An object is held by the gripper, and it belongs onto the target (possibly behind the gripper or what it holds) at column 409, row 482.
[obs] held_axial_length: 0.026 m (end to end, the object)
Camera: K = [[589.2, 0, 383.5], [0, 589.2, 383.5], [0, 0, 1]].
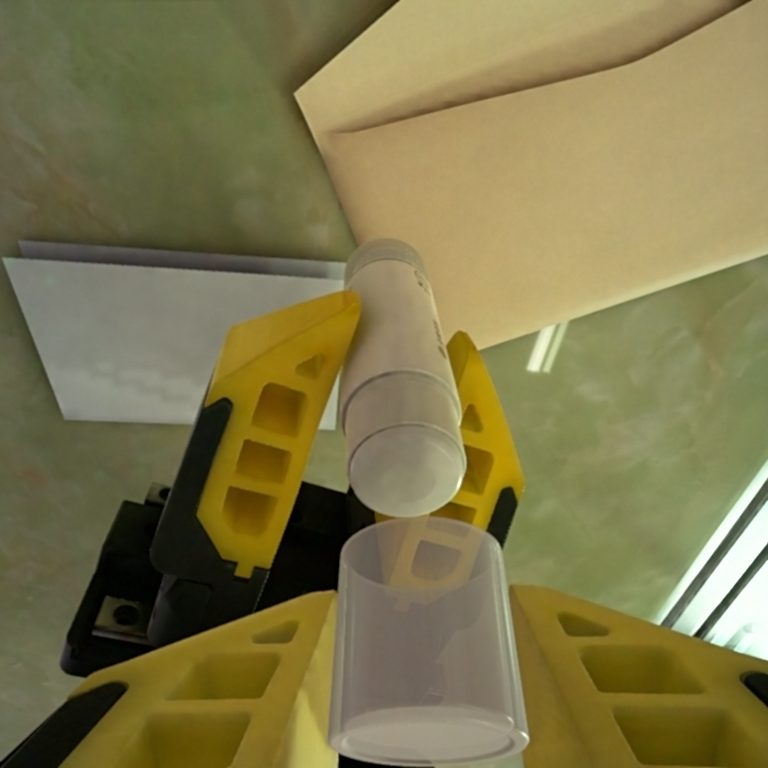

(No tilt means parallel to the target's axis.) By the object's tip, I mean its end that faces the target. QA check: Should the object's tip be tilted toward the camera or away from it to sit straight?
The tip should be tilted 12° away from the camera.
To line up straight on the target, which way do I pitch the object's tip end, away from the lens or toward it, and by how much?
Away from the lens, 12°
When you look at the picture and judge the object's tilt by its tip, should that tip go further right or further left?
The tip should go further left.
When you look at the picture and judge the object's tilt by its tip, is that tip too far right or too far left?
The tip is too far right.
